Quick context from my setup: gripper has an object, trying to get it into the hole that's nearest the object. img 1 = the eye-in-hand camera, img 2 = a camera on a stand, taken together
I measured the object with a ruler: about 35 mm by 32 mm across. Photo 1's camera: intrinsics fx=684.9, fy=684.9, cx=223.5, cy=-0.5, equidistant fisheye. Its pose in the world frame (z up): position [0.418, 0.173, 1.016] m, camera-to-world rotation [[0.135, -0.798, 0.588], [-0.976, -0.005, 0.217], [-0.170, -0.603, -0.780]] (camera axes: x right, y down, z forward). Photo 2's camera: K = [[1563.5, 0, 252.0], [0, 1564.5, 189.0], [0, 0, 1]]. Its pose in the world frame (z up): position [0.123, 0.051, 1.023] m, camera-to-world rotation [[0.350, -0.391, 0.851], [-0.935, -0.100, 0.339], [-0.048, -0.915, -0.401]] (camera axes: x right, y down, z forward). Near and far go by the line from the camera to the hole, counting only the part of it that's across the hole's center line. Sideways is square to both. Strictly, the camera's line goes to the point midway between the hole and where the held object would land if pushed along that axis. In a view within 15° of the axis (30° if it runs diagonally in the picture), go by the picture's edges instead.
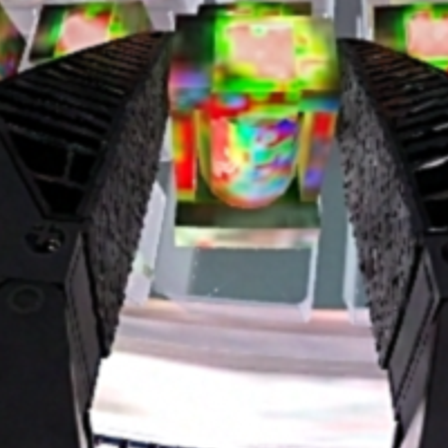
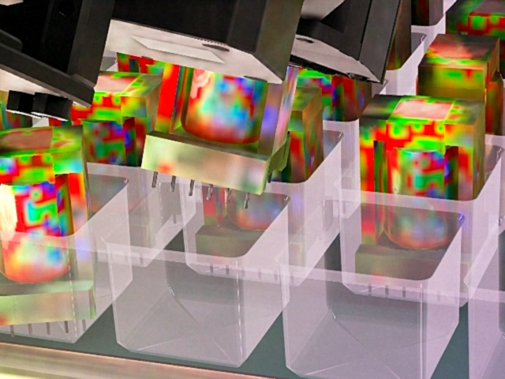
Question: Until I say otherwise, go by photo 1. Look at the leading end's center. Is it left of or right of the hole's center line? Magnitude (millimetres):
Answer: 5.0 mm right
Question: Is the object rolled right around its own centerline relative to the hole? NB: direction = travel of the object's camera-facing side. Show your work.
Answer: Across its leading end, its midline runs from (193, 194) to (297, 195)
Matched to the hole, that would run from (193, 188) to (296, 201)
So it's rolled about 8° right
Answer: yes
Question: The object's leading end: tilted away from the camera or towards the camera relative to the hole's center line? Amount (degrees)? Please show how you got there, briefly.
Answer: Leading end at (245, 195)
50 mm back along its center line: (254, 57)
If it were straight, that would be at (206, 98)
The difference has a component of 23.7 px away from the camera
At about 4.45 px/mm, that's 23.7 / 4.45 = 5.3 mm
Its top leans asin(5.3 / 50) = 6° that way, so its leading end points towards the camera
Answer: 6 degrees towards
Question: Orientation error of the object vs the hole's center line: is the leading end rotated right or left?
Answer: left
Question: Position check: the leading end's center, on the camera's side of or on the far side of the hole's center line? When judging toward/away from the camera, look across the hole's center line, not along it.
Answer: far side
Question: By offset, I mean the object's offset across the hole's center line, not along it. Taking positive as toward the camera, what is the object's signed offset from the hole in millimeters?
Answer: -3.5 mm
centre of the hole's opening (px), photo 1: (236, 224)
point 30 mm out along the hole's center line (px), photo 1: (215, 181)
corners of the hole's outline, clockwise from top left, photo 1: (174, 150), (321, 157), (308, 306), (148, 291)
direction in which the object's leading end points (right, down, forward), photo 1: [-0.01, 0.75, 0.66]
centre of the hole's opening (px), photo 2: (197, 217)
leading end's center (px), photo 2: (212, 184)
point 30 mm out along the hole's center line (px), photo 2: (190, 113)
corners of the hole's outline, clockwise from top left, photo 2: (97, 241), (159, 181), (293, 195), (241, 258)
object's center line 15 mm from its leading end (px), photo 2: (221, 131)
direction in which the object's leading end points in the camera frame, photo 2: [-0.17, 0.95, 0.26]
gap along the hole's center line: 7.7 mm
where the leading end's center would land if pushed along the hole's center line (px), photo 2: (214, 210)
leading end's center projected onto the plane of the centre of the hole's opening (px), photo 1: (249, 205)
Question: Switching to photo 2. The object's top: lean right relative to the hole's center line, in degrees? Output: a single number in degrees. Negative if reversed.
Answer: +13
